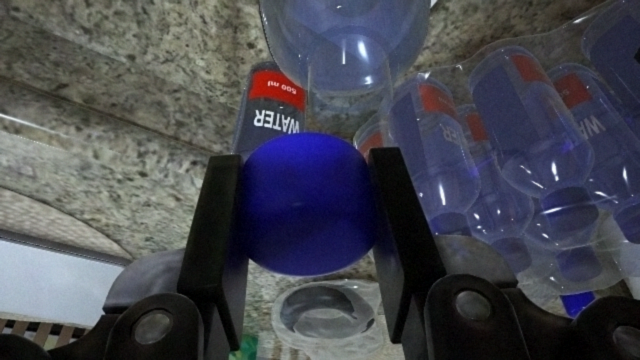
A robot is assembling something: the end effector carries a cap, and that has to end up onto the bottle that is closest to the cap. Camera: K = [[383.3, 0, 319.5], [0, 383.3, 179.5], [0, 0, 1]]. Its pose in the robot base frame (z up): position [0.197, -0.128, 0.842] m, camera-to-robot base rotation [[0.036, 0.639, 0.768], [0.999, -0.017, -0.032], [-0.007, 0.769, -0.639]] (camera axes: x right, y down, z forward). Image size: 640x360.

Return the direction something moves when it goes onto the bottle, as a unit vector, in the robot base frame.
[0.00, 0.00, -1.00]
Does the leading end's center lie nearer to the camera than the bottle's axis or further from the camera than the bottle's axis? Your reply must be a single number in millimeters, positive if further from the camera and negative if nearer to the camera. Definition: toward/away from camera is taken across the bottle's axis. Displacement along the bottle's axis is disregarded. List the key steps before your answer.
Leading end at (305, 179), bottle at (349, 101)
Gap along the axis ≈ 30.5 mm
Pushed straight on, it lands at (308, 100)
Its miss has a component of 1.4 px nearer to the camera
Scale that way ≈ 2.69 px/mm
Offset = 1.4 / 2.69 = 0.5 mm
Answer: -0.5
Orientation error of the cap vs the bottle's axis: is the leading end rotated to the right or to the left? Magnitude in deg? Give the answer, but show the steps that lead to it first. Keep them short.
Leading end at (305, 179)
20 mm back along its center line: (309, 249)
If it were straight, that would be at (302, 251)
The difference has a component of 7.2 px to the right
At about 4.72 px/mm, that's 7.2 / 4.72 = 1.5 mm
Its rear end leans asin(1.5 / 20) = 4° that way, so its leading end points to the left
Answer: 4° left
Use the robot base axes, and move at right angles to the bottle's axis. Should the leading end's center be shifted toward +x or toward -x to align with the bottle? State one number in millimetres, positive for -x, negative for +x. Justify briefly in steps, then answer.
Move to the right ≈ 12.1 mm, along [0.01, 1.00, 0.00]
Move further from the camera ≈ 0.5 mm, along [1.00, -0.01, 0.00]
x: 12.1 × 0.01 + 0.5 × 1.0 = 0.6 mm
Answer: -0.6
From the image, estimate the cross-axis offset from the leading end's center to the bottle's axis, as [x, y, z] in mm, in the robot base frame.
[0.6, 12.1, 0.0]
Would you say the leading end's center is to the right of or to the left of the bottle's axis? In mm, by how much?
12.1 mm left
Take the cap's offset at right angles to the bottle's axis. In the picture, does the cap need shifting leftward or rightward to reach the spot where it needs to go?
It needs shifting rightward.
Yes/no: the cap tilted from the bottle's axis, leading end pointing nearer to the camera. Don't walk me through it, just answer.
no
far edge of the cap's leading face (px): (308, 216)
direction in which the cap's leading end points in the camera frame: [-0.07, -0.74, 0.67]
